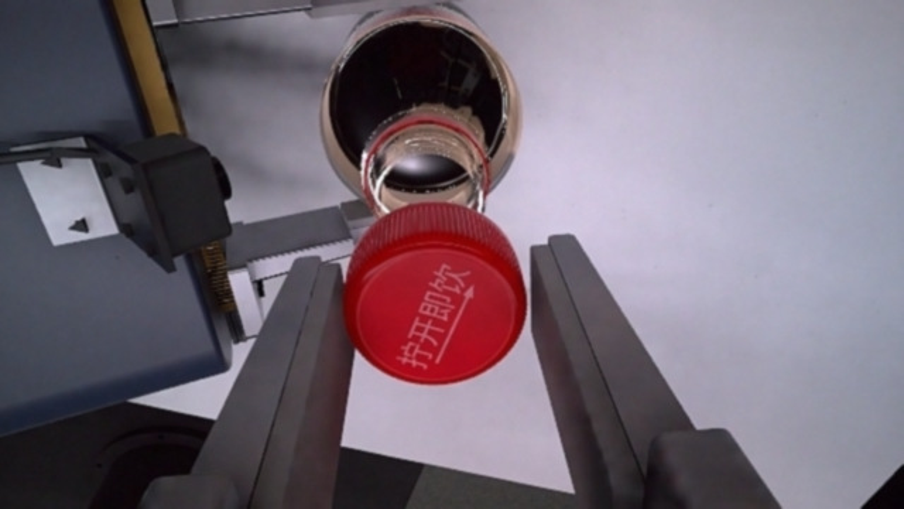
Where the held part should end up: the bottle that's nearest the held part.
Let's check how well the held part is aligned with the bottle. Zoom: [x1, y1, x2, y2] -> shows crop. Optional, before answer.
[280, 30, 600, 350]
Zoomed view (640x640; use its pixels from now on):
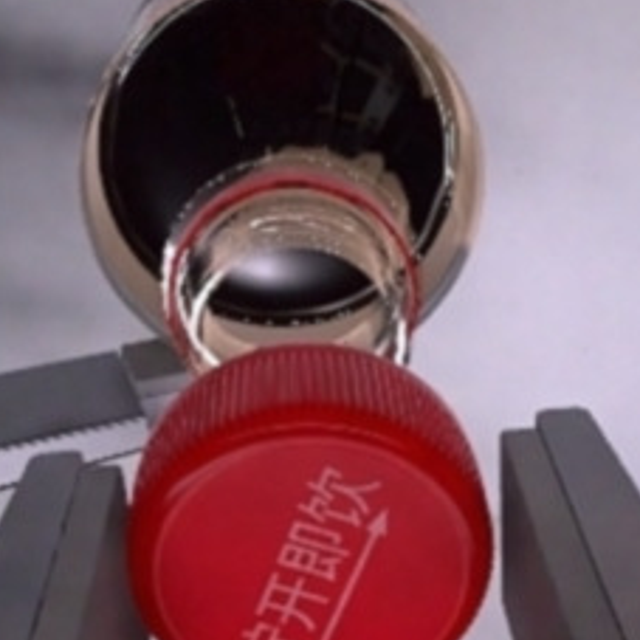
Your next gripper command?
It's lined up and straight, so slide it straight on.
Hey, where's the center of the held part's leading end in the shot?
(308, 495)
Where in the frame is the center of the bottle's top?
(297, 342)
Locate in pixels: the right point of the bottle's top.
(410, 333)
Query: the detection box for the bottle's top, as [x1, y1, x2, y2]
[184, 235, 410, 441]
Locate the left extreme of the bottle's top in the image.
(183, 352)
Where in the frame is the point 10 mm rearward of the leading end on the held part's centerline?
(311, 559)
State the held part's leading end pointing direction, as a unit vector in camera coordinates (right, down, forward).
[-0.05, -0.48, 0.87]
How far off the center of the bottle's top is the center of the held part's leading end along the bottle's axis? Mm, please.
32.3 mm
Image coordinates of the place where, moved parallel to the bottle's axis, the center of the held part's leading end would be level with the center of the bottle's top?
(295, 346)
